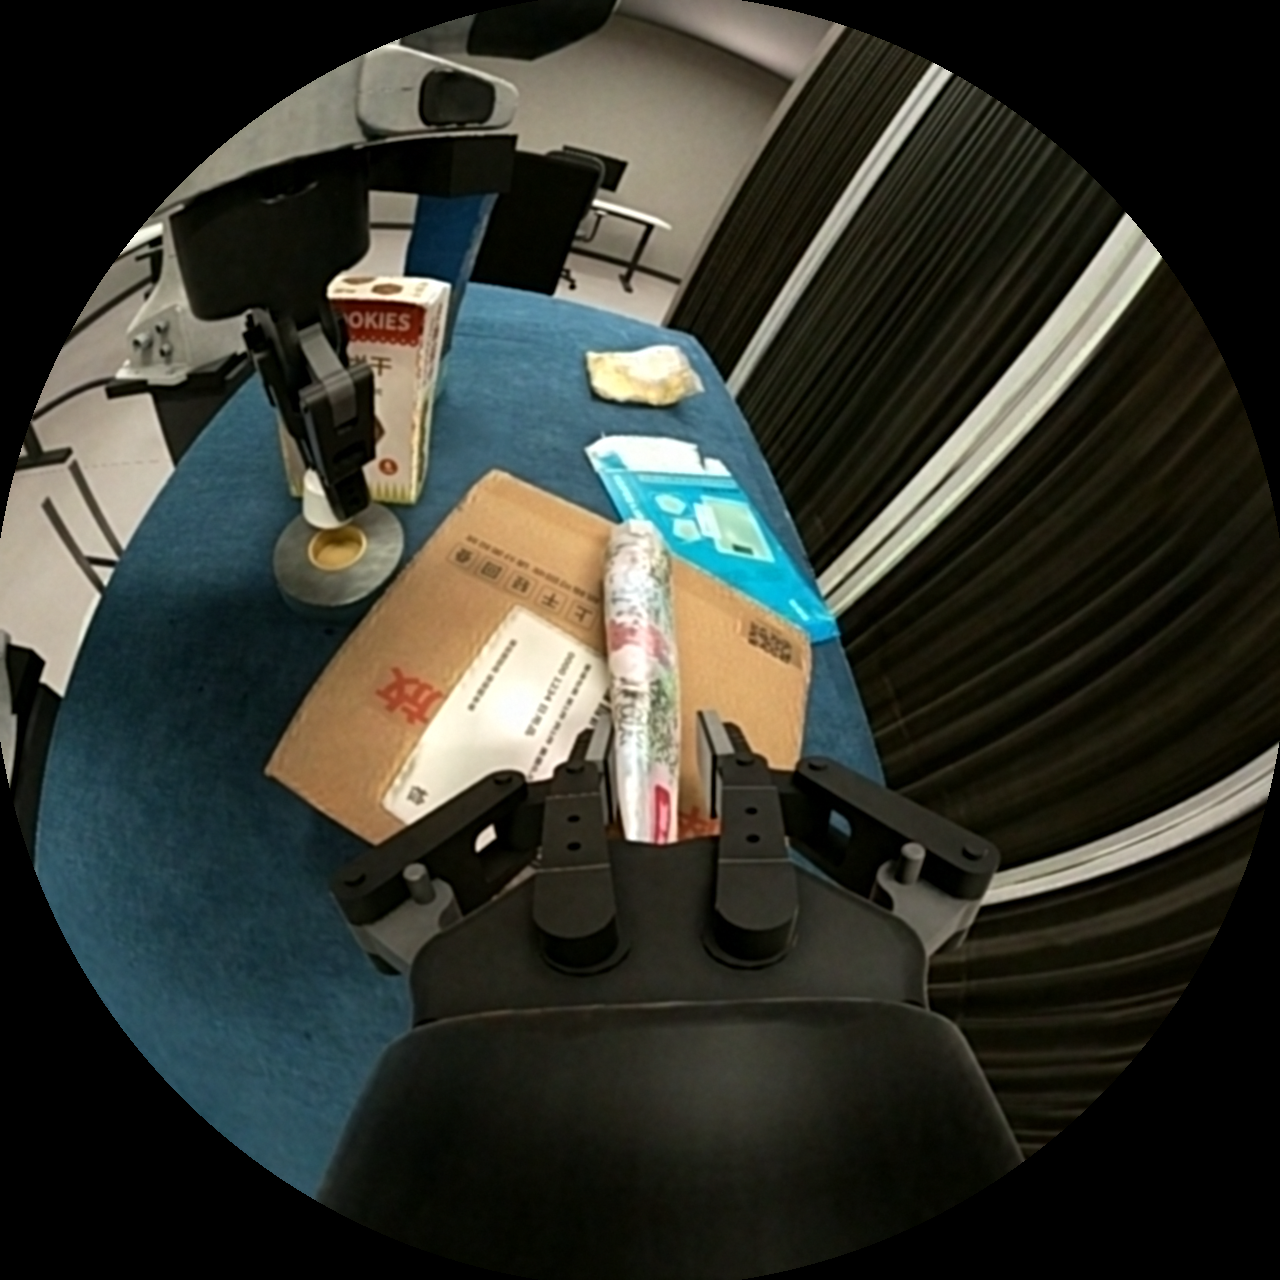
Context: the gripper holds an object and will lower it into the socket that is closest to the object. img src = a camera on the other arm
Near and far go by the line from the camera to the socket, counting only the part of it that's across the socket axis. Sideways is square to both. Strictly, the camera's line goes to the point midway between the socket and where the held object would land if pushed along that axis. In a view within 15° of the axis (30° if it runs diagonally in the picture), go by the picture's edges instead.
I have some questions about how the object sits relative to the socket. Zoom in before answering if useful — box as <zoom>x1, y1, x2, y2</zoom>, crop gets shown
<zoom>270, 460, 400, 590</zoom>
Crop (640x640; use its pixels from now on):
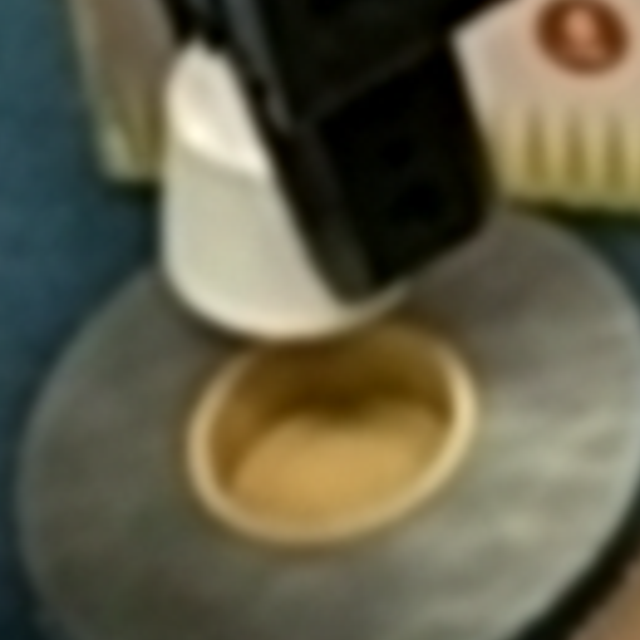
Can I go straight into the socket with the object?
No. Swing the object's upper end 15° to the left and 3° nearer to the camera, pivoting on its leading end. Move the object 0.7 mm to the right and 2.4 mm nearer to the camera. Then push it straight in.
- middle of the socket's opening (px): [329, 422]
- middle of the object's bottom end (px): [289, 253]
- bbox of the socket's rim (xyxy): [202, 322, 458, 531]
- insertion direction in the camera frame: [-0.36, 0.50, 0.79]
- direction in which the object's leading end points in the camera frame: [-0.52, 0.60, 0.61]
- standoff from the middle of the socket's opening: 27.1 mm
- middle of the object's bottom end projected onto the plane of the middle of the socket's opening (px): [321, 410]
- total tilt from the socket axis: 15°
